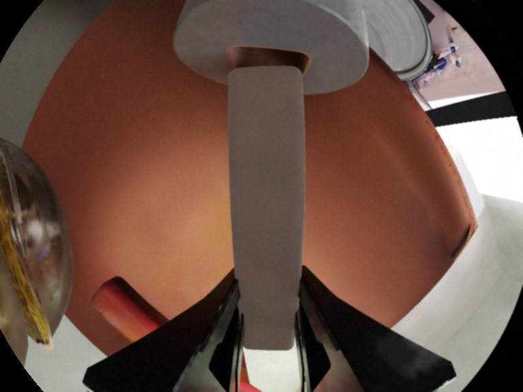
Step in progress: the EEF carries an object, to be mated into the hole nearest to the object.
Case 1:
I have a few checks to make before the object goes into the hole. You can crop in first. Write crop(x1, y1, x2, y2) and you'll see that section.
crop(90, 20, 390, 320)
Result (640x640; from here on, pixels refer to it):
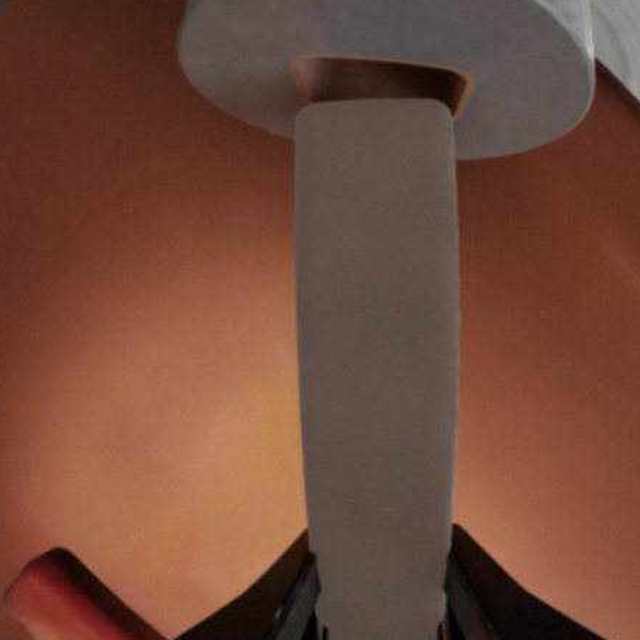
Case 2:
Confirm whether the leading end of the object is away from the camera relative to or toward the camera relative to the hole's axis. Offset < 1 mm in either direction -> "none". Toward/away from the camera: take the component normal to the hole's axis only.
away
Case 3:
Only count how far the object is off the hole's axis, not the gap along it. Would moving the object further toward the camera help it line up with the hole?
Yes
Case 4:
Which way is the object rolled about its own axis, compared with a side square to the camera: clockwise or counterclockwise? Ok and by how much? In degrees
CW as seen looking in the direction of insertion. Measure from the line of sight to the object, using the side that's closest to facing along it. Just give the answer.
2° counterclockwise
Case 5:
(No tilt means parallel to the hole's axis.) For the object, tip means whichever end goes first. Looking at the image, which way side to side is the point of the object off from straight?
Left
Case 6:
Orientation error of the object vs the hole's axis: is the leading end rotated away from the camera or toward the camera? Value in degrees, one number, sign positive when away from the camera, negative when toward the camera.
-1
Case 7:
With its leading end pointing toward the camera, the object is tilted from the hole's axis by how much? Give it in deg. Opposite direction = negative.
1
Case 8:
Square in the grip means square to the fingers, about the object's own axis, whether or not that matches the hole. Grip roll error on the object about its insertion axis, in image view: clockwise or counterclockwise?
counterclockwise
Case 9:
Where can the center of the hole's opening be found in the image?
(382, 89)
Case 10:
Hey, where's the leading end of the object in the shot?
(374, 113)
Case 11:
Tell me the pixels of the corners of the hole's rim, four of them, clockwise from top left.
(294, 56), (470, 73), (451, 122), (312, 107)
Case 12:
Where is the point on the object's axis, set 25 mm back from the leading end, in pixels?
(377, 237)
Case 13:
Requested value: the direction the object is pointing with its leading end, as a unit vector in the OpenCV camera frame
[-0.02, -0.99, -0.16]
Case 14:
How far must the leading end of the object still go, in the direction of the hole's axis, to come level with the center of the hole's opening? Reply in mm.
4.6 mm
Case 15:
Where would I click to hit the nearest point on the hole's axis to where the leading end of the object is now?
(379, 109)
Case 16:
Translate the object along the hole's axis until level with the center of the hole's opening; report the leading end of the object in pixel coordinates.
(377, 94)
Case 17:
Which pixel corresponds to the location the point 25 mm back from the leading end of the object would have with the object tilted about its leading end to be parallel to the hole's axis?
(357, 235)
